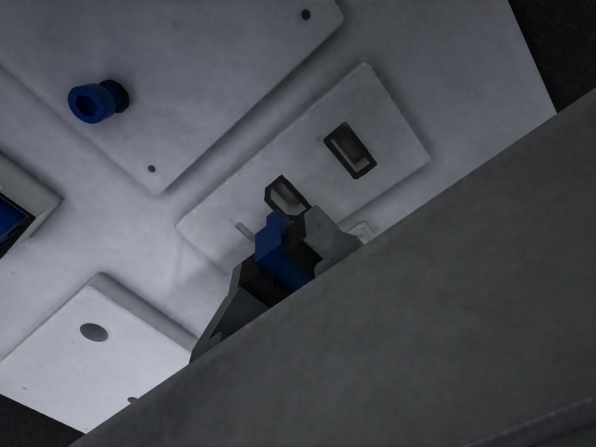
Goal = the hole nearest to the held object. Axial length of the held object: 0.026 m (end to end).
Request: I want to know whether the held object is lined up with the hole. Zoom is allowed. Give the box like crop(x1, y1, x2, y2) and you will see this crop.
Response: crop(180, 150, 340, 310)
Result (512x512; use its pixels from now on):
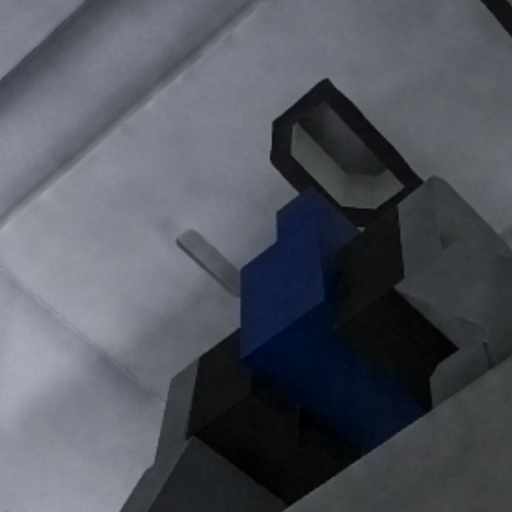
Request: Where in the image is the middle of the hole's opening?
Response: (341, 165)
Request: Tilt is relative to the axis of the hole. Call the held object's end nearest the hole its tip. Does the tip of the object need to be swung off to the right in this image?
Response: Yes.
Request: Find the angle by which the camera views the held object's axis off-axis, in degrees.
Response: 36.2
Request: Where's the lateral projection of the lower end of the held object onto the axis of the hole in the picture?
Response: (329, 244)
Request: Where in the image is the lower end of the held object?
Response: (331, 242)
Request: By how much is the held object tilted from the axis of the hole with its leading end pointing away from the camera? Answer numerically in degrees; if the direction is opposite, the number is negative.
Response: -3.2
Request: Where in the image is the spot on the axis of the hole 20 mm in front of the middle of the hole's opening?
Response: (331, 236)
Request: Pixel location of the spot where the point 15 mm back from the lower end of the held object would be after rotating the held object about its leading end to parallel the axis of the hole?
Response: (321, 310)
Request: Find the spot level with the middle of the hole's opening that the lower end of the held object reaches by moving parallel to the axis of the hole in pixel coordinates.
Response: (342, 163)
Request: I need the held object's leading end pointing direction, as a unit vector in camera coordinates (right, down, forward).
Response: [-0.11, -0.58, 0.81]
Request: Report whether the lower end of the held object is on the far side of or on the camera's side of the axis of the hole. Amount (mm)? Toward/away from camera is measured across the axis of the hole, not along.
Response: 0.3 mm to the camera's side
